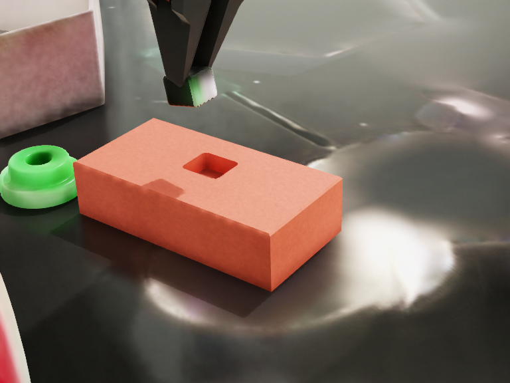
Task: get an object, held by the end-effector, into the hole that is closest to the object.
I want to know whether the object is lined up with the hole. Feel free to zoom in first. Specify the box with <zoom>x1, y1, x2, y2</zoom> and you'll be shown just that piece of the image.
<zoom>130, 60, 280, 210</zoom>
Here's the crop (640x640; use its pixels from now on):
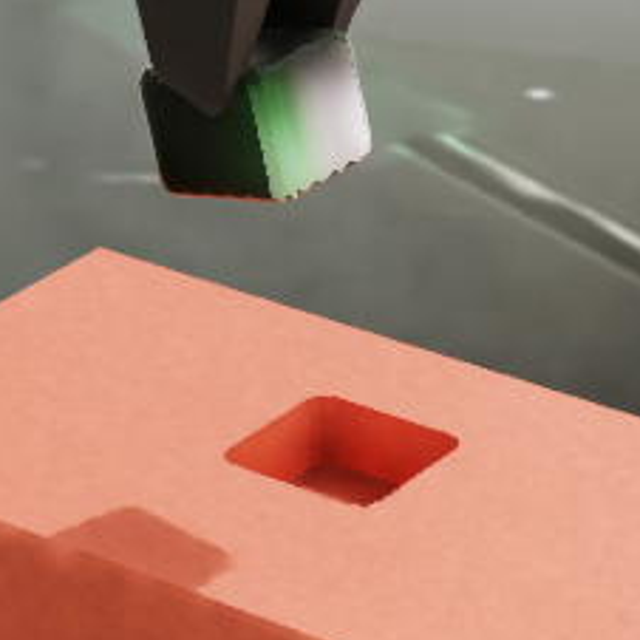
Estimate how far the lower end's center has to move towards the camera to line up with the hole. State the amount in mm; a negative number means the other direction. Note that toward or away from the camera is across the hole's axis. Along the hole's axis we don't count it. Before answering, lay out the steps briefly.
Lower end at x=269, y=178, hole at x=341, y=449
Gap along the axis ≈ 25.5 mm
Pushed straight in, it lands at x=289, y=459
Its miss has a component of 7.2 px closer to the camera
Scale that way ≈ 5.79 px/mm
Offset = 7.2 / 5.79 = 1.2 mm
Answer: -1.2
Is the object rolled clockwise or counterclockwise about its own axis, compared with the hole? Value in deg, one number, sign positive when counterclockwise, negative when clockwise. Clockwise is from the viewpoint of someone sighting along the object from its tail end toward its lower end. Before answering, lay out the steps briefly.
Across its lower end, its midline runs from x=205, y=175 to x=336, y=182
Matched to the hole, that would run from x=205, y=175 to x=336, y=182
So it's rolled about 0°
Answer: 0
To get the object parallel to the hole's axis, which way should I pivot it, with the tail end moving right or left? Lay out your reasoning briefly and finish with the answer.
Lower end at x=269, y=178
10 mm back along its center line: x=243, y=58
If it were straight, that would be at x=262, y=62
The difference has a component of 18.6 px left
At about 12.78 px/mm, that's 18.6 / 12.78 = 1.5 mm
Its tail end leans asin(1.5 / 10) = 9° that way, so its lower end points right
Answer: Right
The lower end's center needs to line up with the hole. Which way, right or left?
Right
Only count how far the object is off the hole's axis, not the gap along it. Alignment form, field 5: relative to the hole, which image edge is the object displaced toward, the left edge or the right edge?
Left edge
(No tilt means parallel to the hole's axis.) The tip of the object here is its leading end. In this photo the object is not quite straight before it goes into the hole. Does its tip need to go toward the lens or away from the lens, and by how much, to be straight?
Away from the lens, 8°
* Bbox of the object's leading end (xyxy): [157, 149, 382, 209]
